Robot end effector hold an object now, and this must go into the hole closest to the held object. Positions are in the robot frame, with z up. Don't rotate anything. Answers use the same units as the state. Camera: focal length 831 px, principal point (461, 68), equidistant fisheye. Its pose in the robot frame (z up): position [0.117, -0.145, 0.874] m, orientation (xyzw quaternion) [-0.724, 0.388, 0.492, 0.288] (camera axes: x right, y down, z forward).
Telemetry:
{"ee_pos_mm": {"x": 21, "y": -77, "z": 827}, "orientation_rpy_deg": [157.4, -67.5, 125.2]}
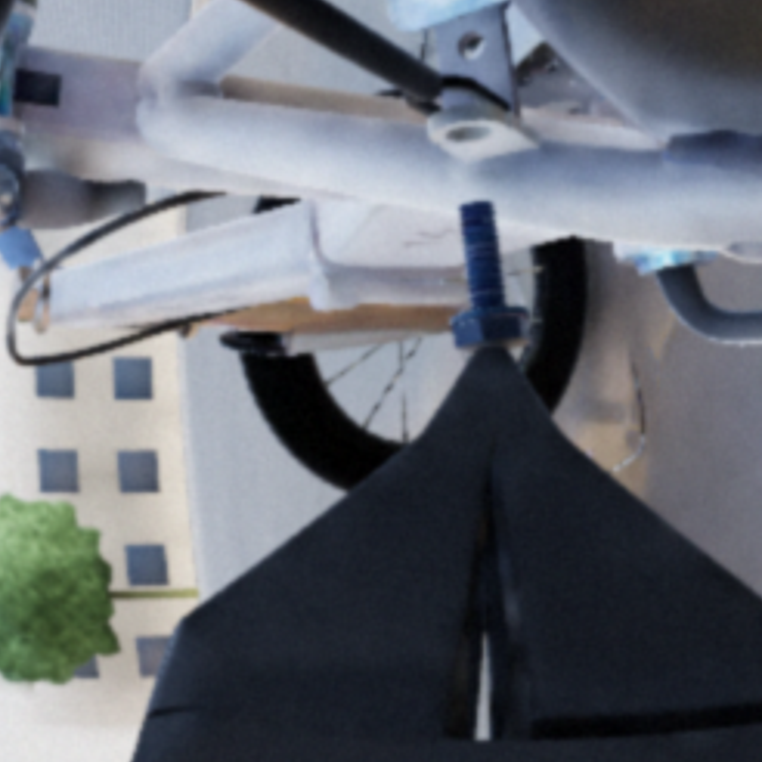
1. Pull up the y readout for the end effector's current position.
-77
